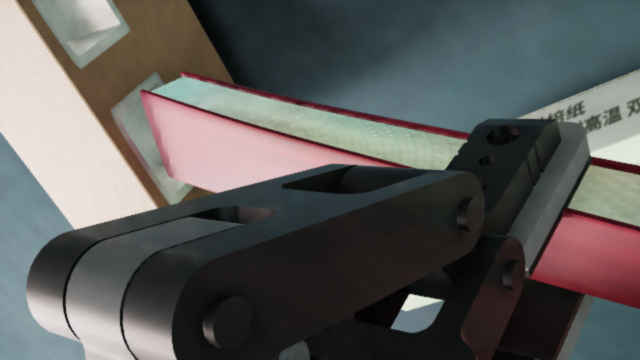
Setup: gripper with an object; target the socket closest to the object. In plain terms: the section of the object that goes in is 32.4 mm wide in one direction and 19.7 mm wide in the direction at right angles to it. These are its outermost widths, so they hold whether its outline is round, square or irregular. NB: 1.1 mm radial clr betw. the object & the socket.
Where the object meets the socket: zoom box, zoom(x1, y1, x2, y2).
zoom(50, 0, 410, 360)
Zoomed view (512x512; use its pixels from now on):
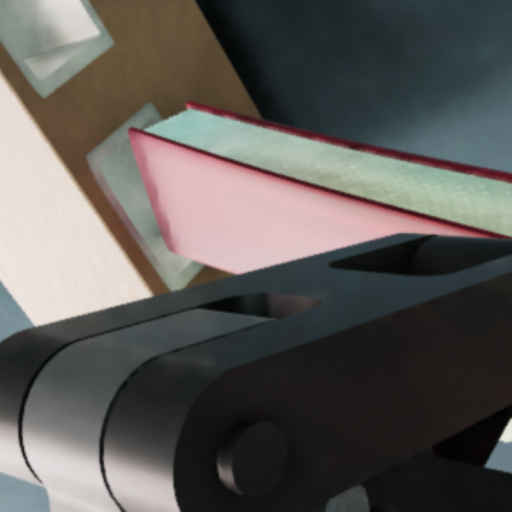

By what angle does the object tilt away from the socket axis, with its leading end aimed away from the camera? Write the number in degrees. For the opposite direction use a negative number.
9

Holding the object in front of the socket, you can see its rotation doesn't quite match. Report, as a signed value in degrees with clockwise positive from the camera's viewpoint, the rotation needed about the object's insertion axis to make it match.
-11 degrees

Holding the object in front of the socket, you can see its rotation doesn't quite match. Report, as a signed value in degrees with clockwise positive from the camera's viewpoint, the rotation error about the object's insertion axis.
+11 degrees

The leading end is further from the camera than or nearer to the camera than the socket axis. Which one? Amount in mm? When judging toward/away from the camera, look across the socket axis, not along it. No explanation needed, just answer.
further, 1.1 mm

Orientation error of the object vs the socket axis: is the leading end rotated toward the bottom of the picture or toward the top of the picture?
up

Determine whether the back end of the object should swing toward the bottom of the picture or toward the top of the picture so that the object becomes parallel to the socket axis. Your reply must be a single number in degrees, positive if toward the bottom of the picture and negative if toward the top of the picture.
-12

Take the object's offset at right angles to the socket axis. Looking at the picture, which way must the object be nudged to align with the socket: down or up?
Down

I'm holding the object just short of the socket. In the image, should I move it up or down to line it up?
down
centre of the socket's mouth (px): (162, 199)
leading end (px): (178, 176)
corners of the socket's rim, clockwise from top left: (95, 167), (152, 117), (222, 229), (172, 281)
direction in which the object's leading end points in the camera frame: [-0.67, -0.17, 0.72]
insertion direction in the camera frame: [-0.76, 0.06, 0.64]
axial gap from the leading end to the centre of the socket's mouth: 6.4 mm
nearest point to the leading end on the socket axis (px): (178, 197)
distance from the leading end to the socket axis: 5.0 mm
